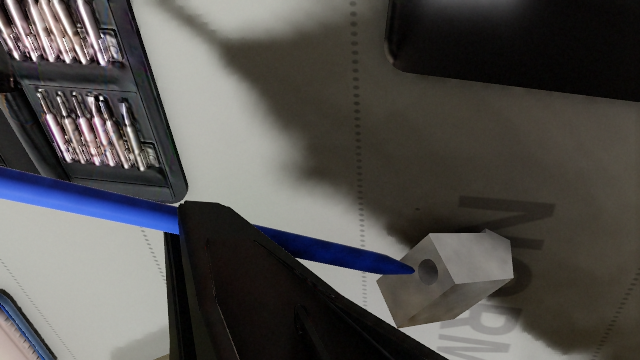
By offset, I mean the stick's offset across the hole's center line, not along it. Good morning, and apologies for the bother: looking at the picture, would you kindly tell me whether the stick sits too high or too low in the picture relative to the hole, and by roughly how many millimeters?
Too high, by 1 mm
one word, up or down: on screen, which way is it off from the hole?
up
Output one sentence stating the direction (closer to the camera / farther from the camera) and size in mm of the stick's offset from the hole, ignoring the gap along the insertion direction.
The stick is 2 mm farther from the camera.
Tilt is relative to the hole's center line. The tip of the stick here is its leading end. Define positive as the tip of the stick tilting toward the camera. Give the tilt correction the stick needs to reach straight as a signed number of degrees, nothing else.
-4
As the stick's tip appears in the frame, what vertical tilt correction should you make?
Tip tilted up
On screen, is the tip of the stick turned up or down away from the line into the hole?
down
